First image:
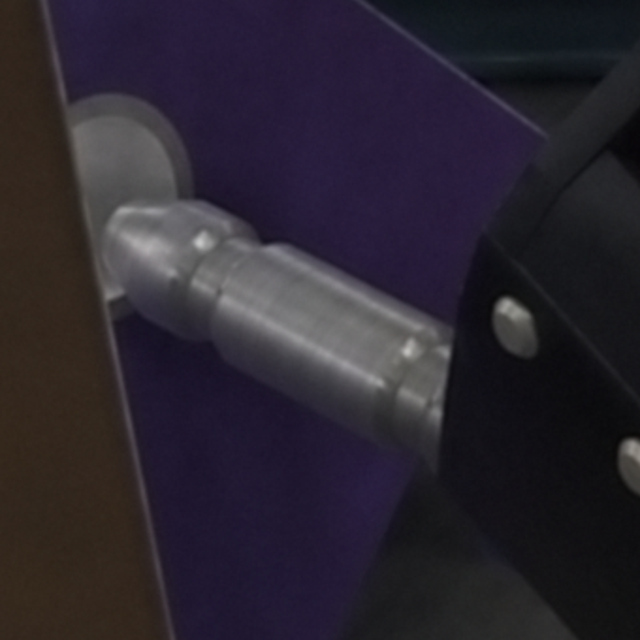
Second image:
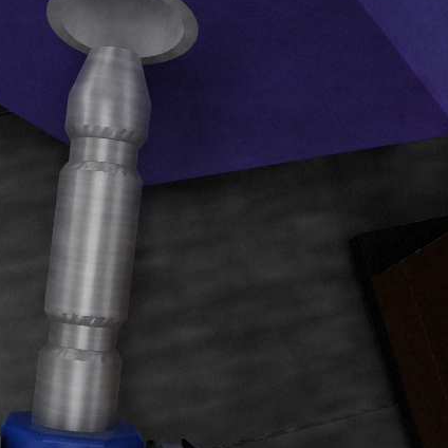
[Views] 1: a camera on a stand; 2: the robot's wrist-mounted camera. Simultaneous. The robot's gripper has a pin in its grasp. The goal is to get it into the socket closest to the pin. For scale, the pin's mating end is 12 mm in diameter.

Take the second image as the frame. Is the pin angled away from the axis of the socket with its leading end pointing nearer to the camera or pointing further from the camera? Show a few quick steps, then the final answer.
If it were straight, the pin would be seen about 60° from end-on
It's seen about 74° from end-on
Its back end leans 74 - 60 = 14° further from the camera, so its leading end points nearer to the camera
Answer: nearer
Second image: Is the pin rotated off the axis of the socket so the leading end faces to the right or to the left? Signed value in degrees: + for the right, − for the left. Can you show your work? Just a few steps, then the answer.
Leading end at (115, 52)
50 mm back along its center line: (76, 397)
If it were straight, that would be at (60, 397)
The difference has a component of 15.6 px to the right
At about 7.37 px/mm, that's 15.6 / 7.37 = 2.1 mm
Its back end leans asin(2.1 / 50) = 2° that way, so its leading end points to the left
Answer: -2
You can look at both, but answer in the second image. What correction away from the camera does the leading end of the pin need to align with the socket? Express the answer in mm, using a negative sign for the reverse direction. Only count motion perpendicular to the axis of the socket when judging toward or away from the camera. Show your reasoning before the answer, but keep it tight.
The second image: leading end at (115, 52), socket at (122, 24)
The first image: leading end at (127, 234), socket at (103, 209)
Let g be the gap along the axis, d the offset away from the second image's camera, and s the offset to the right in the second image
s ≈ -0.3 mm
In the second image it looks 3.9 mm out along the axis: 0.85 g + 0.53 d = 3.9
In the first image it looks 1.8 mm across the axis (down is positive): 0.86 d - 0.51 s = 1.8
Solving: g = 3.4 mm, d = 1.9 mm
Answer: -1.9
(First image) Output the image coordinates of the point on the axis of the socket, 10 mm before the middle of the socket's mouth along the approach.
(169, 224)
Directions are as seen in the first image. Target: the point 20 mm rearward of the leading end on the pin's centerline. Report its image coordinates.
(276, 313)
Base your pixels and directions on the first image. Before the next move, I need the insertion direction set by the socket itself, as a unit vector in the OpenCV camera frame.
[-0.60, -0.19, 0.77]
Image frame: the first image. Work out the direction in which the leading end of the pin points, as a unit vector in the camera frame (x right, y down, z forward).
[-0.67, -0.39, 0.63]
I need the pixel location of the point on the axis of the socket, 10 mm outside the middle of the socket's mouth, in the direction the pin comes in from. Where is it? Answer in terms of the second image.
(112, 87)
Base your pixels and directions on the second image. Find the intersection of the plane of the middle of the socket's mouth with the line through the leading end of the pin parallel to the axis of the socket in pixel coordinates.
(118, 31)
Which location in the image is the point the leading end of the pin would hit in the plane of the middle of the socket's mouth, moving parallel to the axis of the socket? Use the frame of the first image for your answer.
(104, 229)
